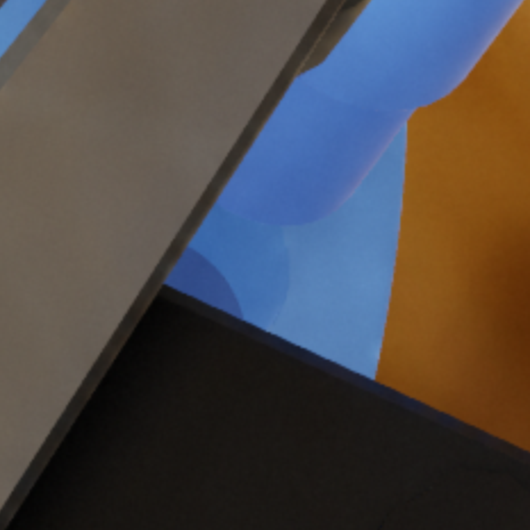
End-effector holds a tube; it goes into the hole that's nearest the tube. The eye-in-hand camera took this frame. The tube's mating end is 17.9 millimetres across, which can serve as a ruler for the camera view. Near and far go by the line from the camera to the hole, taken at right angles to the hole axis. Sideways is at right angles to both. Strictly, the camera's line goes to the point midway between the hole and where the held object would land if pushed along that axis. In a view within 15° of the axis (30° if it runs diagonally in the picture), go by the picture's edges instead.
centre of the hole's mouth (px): [187, 254]
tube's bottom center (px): [261, 132]
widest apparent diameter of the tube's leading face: 219 px
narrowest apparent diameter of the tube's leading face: 175 px
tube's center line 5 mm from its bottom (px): [283, 99]
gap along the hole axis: 18.5 mm
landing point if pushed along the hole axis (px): [193, 253]
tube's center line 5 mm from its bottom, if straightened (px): [280, 97]
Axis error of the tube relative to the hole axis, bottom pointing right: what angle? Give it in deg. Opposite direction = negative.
-3
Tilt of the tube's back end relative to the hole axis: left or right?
right
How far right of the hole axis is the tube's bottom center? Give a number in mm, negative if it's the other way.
0.4
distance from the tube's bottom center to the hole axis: 0.6 mm
